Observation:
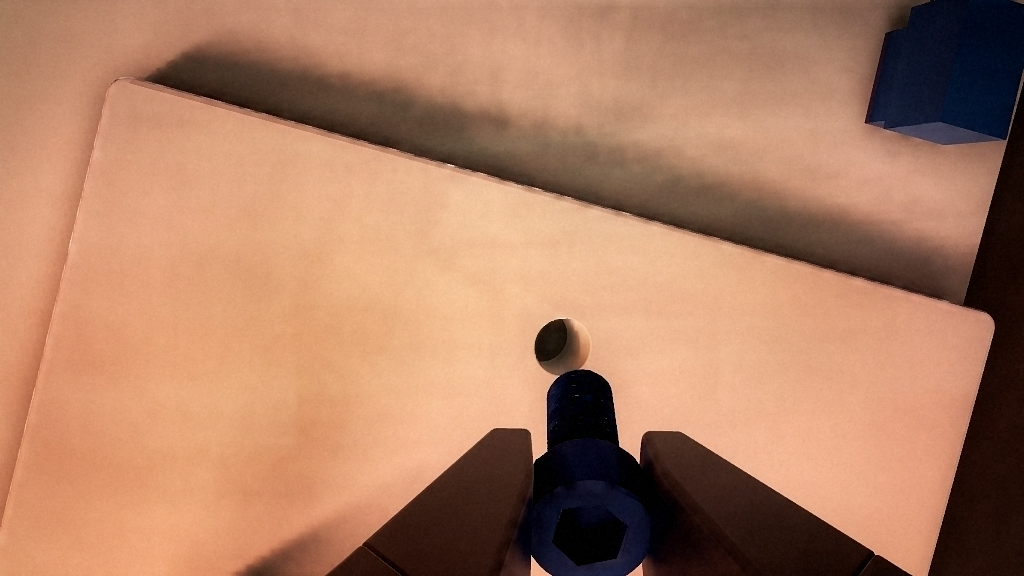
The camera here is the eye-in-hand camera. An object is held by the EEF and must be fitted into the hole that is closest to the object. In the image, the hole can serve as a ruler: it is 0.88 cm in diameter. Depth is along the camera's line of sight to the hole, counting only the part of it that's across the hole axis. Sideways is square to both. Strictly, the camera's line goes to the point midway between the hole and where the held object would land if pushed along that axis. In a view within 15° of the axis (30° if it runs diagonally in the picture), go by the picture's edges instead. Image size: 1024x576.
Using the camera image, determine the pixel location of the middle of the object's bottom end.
(579, 396)

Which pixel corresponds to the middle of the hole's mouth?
(562, 347)

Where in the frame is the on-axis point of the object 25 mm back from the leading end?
(588, 515)

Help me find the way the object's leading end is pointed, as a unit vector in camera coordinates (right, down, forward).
[0.03, -0.38, 0.92]

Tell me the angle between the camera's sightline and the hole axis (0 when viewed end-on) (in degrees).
17°

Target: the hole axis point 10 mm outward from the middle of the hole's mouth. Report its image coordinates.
(579, 356)

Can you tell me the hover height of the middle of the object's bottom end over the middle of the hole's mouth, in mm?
36.6 mm

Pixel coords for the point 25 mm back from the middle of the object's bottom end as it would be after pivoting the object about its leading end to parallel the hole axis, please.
(647, 443)

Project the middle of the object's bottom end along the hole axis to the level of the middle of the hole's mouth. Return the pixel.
(516, 353)

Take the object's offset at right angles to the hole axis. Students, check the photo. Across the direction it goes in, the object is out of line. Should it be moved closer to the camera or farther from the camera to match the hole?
Farther

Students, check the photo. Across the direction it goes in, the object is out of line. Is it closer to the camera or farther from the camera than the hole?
Closer

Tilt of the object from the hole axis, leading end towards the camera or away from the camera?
away

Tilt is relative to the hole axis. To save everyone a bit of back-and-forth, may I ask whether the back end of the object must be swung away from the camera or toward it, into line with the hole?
Away

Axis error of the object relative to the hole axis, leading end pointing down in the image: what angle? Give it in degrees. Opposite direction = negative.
-22
